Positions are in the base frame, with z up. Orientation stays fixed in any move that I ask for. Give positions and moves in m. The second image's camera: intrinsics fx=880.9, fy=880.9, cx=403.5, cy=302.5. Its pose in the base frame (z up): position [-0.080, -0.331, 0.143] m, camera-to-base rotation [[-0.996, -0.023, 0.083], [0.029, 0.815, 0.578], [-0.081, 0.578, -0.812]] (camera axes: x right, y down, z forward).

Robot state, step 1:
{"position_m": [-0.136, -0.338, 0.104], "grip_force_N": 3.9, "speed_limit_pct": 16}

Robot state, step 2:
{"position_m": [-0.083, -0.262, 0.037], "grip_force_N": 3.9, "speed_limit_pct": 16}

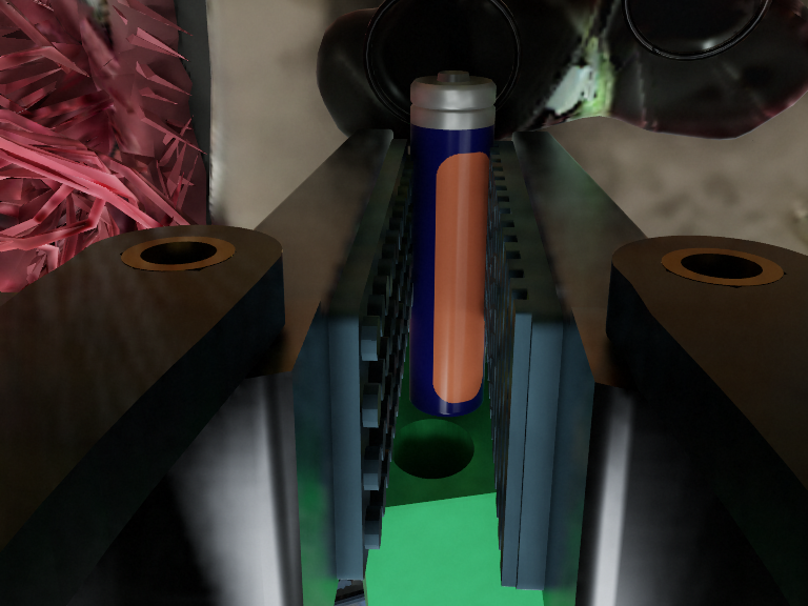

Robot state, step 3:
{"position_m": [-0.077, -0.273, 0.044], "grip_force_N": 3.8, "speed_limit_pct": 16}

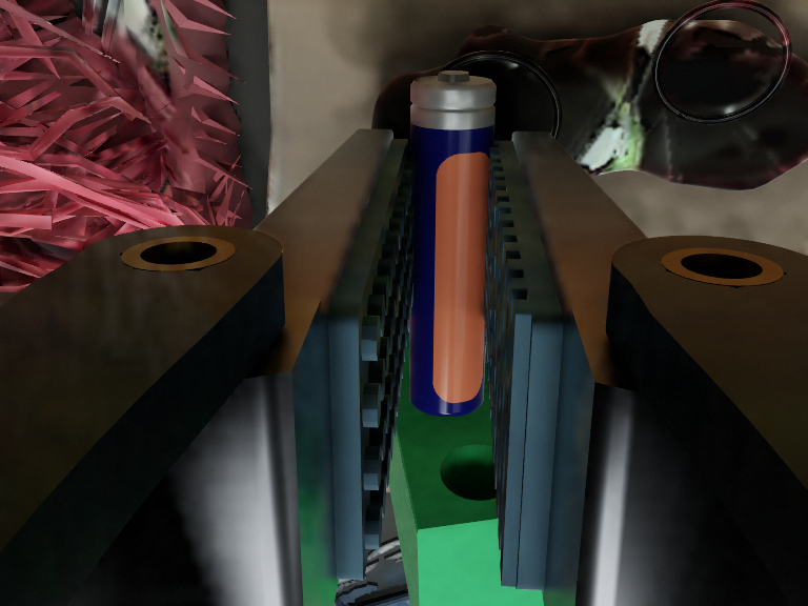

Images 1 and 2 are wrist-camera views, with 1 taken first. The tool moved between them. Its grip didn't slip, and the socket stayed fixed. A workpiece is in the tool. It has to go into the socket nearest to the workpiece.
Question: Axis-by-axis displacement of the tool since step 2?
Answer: [0.006, -0.011, 0.007]
